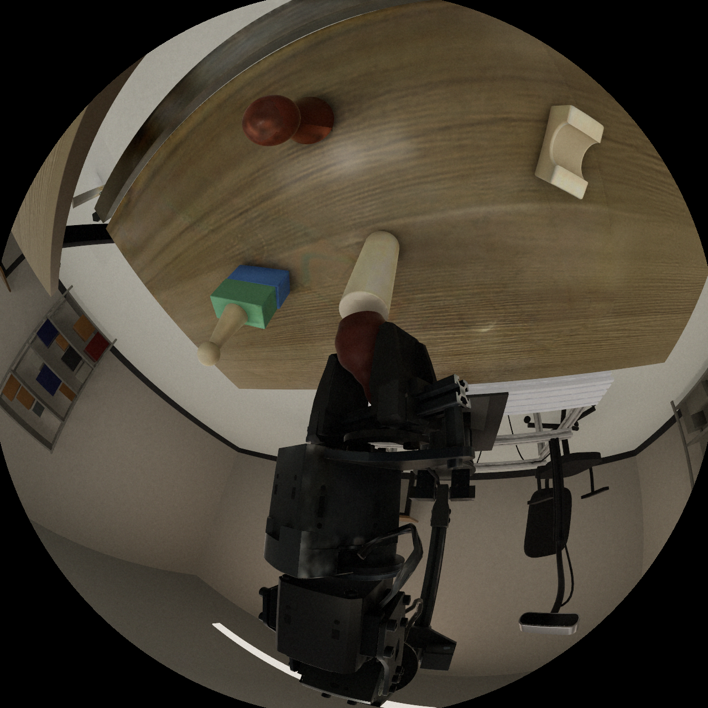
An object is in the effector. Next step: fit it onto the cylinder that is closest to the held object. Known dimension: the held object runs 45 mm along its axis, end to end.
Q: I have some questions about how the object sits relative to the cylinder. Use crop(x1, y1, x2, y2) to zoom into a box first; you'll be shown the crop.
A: crop(300, 260, 430, 390)
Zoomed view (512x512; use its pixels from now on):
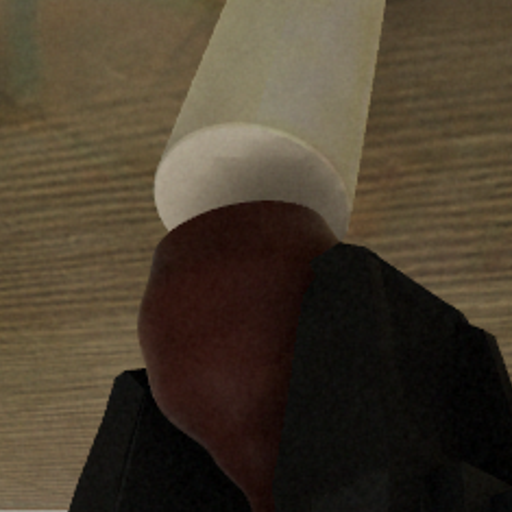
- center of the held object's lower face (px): (241, 249)
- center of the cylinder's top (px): (249, 209)
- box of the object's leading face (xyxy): [150, 198, 332, 292]
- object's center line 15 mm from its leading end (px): (261, 346)
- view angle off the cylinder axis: 42 degrees
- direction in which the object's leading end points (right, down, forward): [-0.16, -0.91, 0.37]
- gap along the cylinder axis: 8.4 mm
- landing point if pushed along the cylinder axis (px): (252, 211)
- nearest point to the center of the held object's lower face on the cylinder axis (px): (239, 247)
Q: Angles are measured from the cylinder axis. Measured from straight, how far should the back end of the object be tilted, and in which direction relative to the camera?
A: 14°, toward the camera
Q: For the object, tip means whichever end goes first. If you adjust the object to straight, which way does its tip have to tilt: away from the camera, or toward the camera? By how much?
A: Away from the camera, 14 degrees
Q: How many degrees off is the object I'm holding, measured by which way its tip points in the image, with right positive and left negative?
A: -24°
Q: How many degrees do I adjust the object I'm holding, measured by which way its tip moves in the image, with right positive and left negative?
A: 24°
